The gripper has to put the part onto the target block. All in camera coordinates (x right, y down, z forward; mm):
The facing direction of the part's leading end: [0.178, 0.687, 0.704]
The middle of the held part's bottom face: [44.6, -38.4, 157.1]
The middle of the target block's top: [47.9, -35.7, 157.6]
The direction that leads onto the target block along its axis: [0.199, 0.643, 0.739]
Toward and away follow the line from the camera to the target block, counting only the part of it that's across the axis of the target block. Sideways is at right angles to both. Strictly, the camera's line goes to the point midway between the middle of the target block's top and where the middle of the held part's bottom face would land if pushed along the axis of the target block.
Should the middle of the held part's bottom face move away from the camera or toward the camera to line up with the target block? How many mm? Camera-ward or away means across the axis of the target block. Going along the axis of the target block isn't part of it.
toward, 1.1 mm

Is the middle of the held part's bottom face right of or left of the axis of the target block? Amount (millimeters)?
left, 3.1 mm

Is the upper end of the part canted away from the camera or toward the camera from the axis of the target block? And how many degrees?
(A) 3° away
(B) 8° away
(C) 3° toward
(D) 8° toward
A

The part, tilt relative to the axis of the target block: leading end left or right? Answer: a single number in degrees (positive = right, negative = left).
-1
